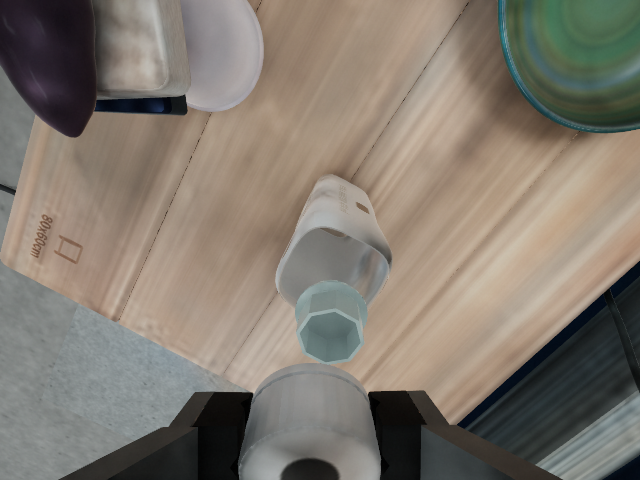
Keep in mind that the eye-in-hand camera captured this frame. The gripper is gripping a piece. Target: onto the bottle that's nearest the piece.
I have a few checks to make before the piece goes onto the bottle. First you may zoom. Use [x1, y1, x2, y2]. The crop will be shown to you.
[220, 200, 500, 480]
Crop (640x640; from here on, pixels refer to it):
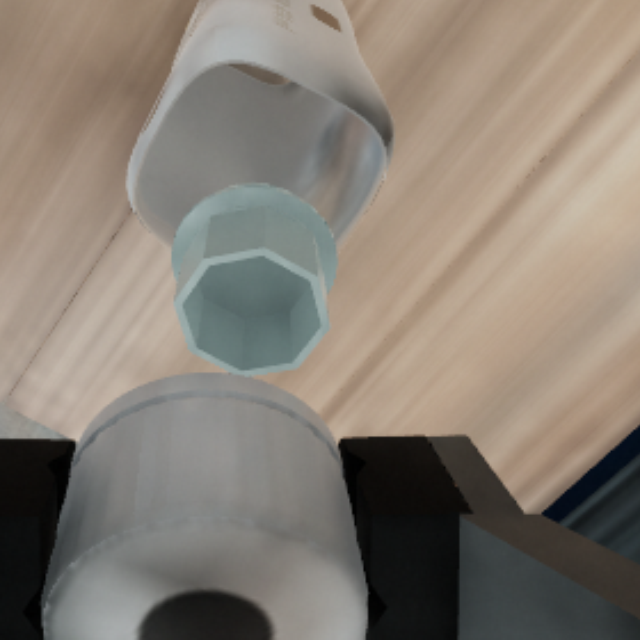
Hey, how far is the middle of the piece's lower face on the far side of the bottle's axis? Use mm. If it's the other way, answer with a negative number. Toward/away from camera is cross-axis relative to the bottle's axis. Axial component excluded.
-3.5
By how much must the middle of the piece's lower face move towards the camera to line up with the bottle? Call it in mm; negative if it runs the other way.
-3.5
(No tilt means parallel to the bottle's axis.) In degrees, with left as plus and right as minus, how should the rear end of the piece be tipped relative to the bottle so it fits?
+4.3°
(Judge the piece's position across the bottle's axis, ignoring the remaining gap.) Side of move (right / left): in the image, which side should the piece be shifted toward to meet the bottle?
Right
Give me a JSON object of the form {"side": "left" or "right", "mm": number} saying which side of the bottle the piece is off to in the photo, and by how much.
{"side": "left", "mm": 4.6}
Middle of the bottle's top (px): (251, 316)
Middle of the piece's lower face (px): (207, 475)
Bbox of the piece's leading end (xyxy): [72, 369, 341, 568]
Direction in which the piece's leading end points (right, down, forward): [-0.02, -0.35, 0.94]
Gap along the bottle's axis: 34.4 mm
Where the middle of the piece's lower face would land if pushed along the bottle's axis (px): (224, 296)
